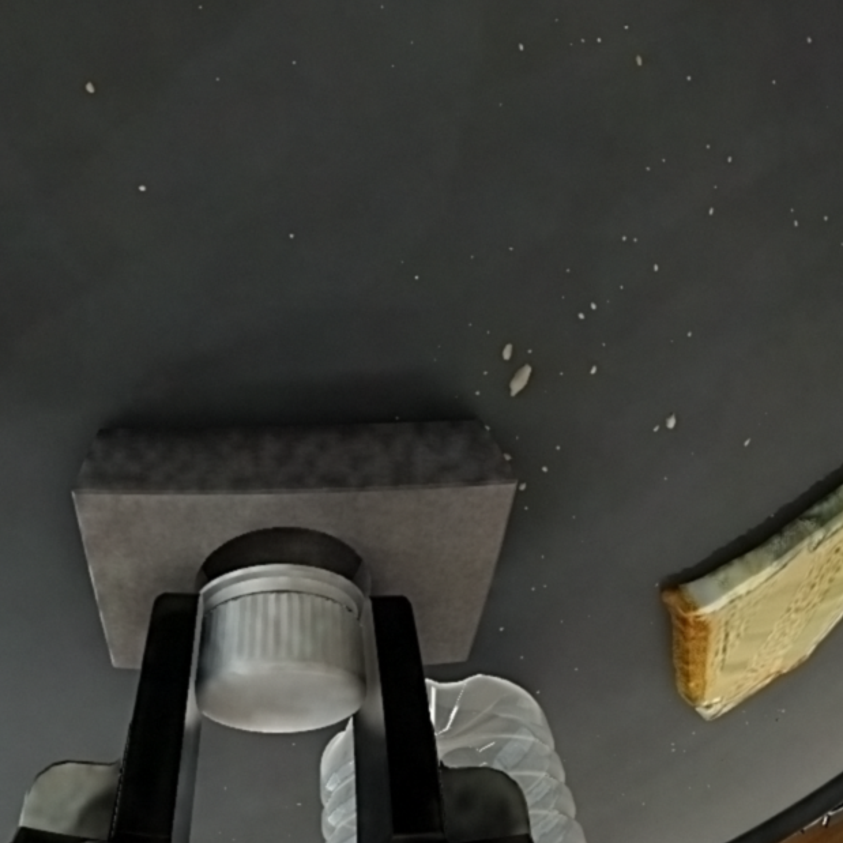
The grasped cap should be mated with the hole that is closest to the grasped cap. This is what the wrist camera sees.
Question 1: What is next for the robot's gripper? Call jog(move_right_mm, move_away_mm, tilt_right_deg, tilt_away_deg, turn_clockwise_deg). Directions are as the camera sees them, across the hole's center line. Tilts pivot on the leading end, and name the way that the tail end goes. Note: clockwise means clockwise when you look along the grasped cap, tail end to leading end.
jog(0.5, -0.6, 1, -12, 0)
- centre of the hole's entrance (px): [282, 595]
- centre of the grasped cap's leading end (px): [279, 611]
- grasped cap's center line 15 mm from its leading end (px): [278, 696]
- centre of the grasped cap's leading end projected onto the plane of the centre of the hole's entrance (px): [279, 598]
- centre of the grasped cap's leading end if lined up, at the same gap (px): [282, 608]
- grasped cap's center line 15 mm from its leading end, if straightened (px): [280, 686]
